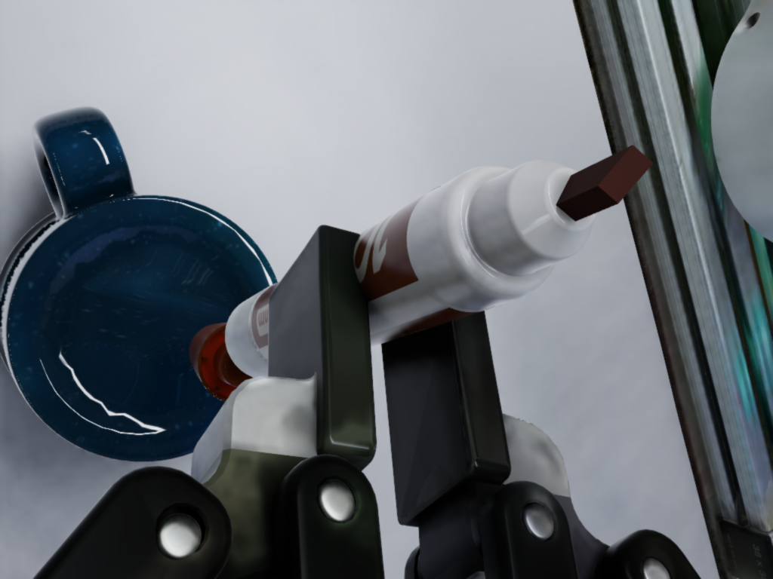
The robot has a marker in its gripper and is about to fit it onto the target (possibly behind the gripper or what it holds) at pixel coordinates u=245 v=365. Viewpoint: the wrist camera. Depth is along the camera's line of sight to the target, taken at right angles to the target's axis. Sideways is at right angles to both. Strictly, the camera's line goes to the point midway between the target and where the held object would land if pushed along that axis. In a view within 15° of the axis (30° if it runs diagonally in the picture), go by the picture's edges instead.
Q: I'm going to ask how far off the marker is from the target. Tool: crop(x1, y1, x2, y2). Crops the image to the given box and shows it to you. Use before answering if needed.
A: crop(170, 240, 370, 440)
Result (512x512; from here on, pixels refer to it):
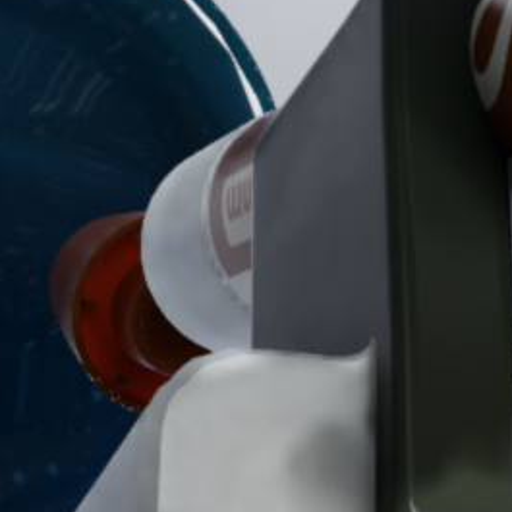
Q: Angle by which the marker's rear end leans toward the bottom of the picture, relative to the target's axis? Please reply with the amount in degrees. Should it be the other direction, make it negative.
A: -14
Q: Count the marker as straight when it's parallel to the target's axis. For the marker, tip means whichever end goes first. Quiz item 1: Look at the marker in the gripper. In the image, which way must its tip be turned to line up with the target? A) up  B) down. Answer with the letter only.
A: A
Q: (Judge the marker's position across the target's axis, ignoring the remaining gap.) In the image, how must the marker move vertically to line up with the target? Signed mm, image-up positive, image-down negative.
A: -7 mm
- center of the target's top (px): (192, 321)
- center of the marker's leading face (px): (244, 250)
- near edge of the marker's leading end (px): (145, 210)
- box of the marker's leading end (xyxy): [139, 144, 345, 358]
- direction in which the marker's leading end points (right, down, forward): [-0.45, 0.20, 0.87]
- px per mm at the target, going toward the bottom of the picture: 11.5
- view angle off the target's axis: 16°
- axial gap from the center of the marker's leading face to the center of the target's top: 11 mm
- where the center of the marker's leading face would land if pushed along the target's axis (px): (210, 239)
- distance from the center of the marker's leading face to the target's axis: 7 mm
